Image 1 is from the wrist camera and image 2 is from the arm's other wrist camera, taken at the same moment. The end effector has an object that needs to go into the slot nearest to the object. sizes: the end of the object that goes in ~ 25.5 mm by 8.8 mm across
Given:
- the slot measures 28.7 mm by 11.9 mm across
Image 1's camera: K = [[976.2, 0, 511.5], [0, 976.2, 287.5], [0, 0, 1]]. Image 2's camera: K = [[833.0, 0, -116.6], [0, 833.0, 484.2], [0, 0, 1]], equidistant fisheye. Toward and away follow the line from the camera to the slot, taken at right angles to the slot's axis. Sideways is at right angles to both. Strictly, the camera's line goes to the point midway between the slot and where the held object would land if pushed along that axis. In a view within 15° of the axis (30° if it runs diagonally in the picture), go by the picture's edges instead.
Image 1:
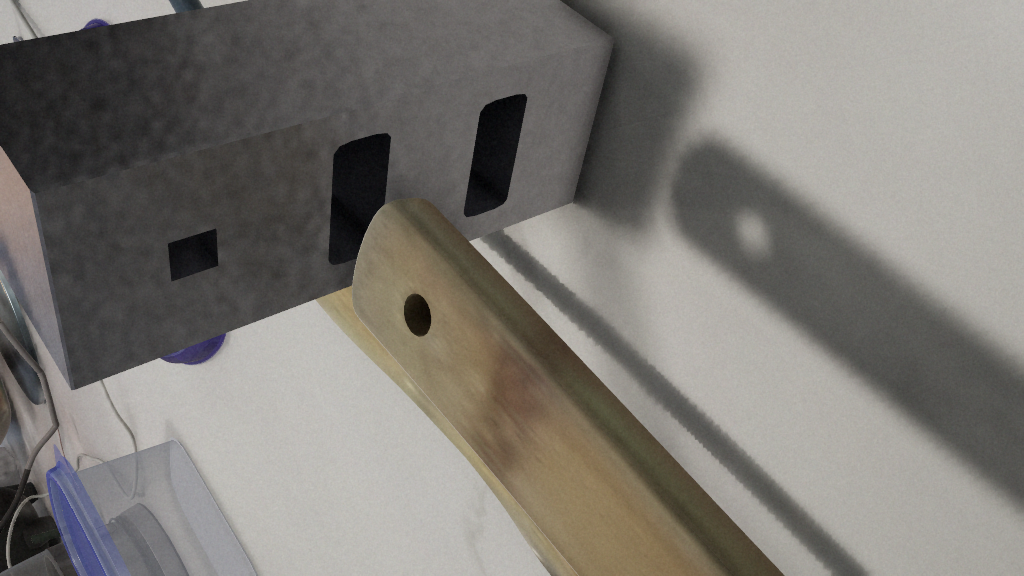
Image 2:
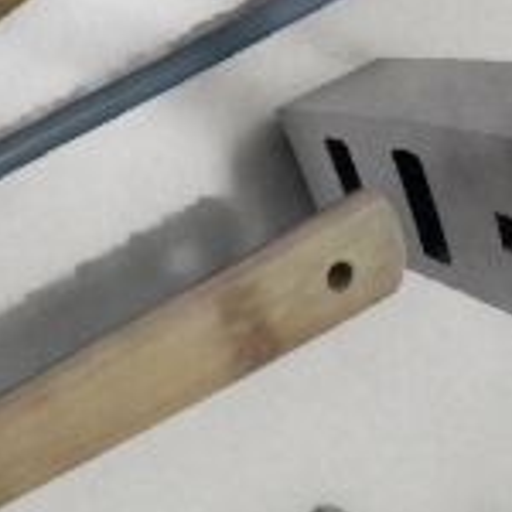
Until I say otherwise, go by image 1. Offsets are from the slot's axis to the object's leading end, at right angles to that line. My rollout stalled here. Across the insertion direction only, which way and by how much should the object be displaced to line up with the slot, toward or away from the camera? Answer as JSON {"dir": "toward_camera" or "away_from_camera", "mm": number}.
{"dir": "away_from_camera", "mm": 2}
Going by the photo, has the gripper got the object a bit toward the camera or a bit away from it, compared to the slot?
A bit toward the camera, 2 mm.
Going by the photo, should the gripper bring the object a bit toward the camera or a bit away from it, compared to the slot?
A bit away from the camera, 2 mm.
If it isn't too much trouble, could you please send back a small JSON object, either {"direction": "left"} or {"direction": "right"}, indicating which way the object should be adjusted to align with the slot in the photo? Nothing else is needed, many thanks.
{"direction": "right"}
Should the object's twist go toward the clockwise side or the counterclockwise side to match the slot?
counterclockwise
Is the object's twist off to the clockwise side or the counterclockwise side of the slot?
clockwise
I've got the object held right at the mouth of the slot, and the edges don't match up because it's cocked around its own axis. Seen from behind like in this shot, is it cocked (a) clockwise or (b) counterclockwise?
a
